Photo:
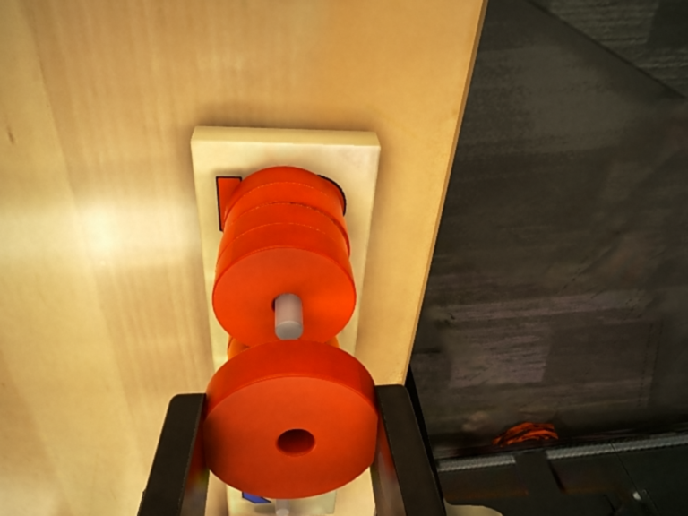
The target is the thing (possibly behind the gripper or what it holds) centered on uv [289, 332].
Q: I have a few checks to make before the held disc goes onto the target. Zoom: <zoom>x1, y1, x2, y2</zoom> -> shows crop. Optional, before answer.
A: <zoom>140, 260, 390, 510</zoom>
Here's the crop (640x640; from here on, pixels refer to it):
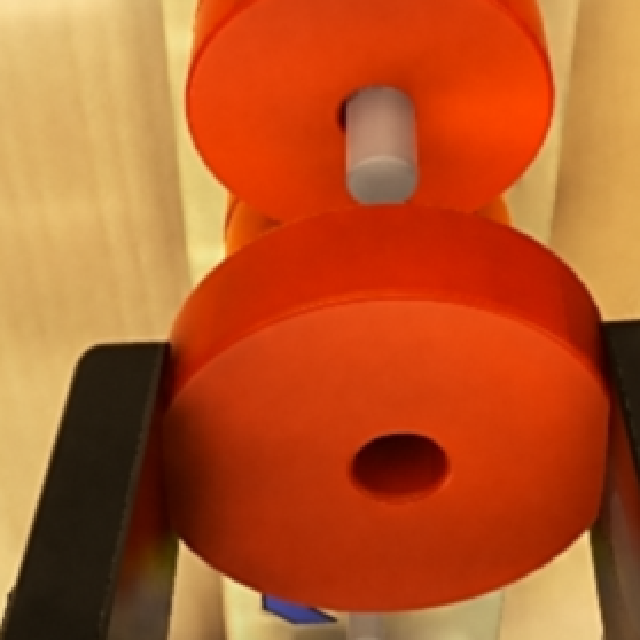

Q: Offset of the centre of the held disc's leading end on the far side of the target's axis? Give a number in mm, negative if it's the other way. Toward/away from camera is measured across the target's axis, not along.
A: 2.1

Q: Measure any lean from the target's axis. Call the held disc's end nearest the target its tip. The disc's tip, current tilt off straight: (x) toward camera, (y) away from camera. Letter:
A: y

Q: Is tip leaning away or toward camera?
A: away

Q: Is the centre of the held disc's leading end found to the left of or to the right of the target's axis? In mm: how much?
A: 0.3 mm right

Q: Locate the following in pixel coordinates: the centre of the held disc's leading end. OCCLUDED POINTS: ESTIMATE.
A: [389, 370]

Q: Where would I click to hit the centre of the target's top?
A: [382, 185]

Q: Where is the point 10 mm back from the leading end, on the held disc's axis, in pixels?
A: [391, 466]

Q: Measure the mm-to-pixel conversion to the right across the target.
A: 10.6

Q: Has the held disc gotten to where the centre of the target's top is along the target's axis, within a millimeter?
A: No

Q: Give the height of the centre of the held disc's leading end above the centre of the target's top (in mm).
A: 19.7

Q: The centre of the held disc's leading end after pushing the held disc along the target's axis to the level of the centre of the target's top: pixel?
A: [385, 200]

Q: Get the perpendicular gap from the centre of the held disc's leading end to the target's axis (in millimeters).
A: 2.1
